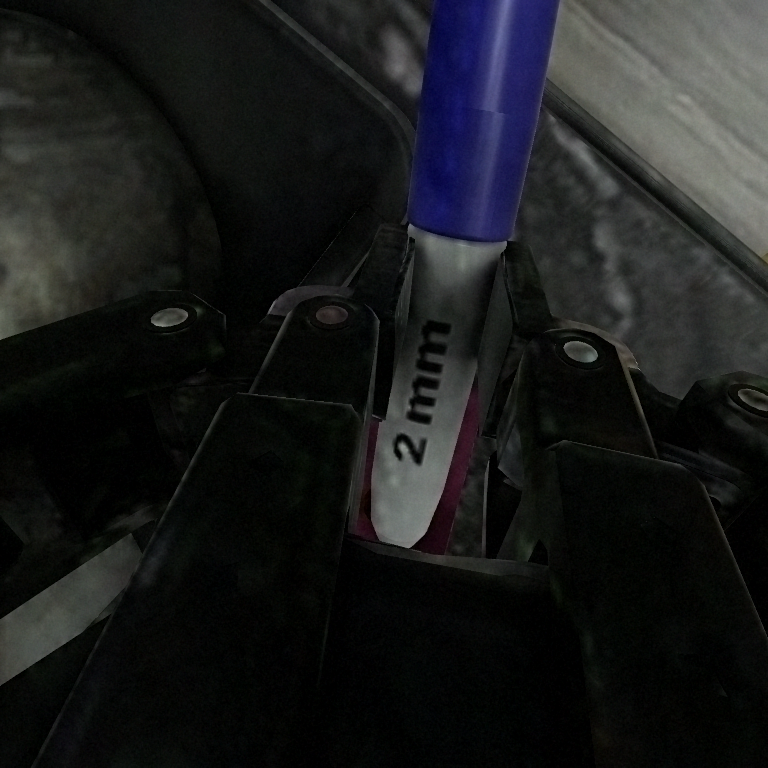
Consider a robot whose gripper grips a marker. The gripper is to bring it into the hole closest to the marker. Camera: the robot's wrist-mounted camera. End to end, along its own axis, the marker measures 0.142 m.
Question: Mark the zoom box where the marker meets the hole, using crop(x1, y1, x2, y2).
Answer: crop(190, 340, 580, 730)
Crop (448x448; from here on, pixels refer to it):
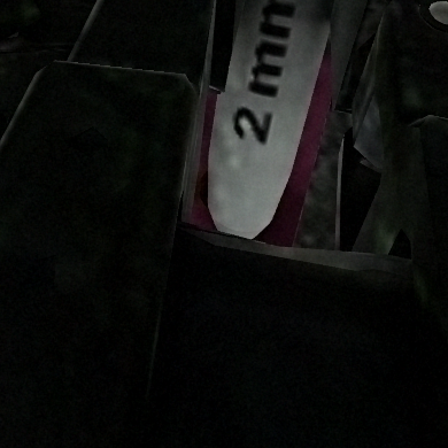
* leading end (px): (237, 225)
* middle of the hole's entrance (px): (239, 191)
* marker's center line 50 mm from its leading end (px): (271, 43)
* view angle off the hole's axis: 45 deg
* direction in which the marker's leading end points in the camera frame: [-0.12, 0.87, 0.48]
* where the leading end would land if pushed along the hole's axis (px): (236, 228)
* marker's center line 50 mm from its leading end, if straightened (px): (268, 49)
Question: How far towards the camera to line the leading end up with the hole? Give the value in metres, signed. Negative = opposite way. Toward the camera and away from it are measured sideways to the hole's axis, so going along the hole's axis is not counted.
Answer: -0.0123
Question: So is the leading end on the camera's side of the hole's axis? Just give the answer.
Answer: yes
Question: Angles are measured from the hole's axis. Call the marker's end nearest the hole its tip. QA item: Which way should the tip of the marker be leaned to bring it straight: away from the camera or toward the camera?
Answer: The tip should be leaned 3° away from the camera.
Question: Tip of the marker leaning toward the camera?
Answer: Yes
